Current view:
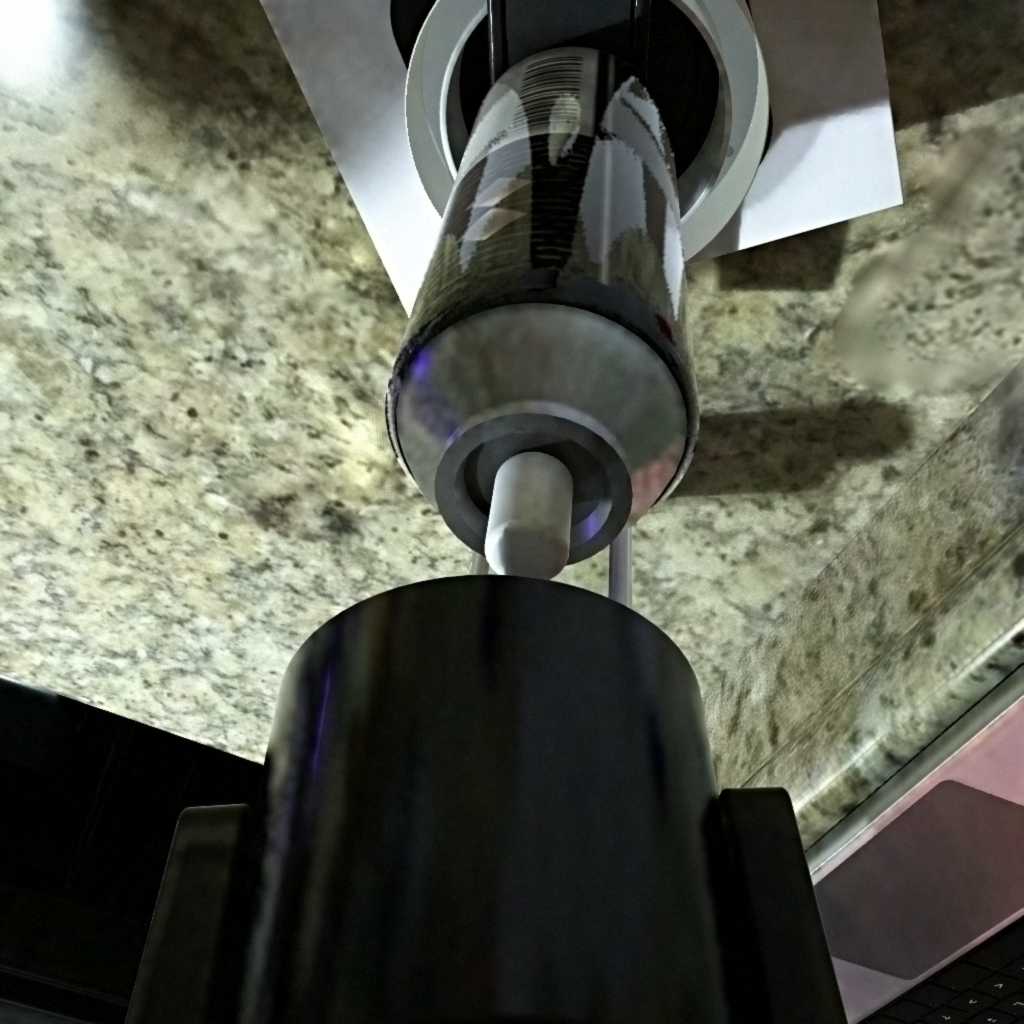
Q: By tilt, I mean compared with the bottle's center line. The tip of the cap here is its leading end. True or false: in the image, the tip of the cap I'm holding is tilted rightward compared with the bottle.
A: False

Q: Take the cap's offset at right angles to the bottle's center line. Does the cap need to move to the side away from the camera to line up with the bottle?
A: No

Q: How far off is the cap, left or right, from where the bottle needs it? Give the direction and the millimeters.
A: 1.8 mm left
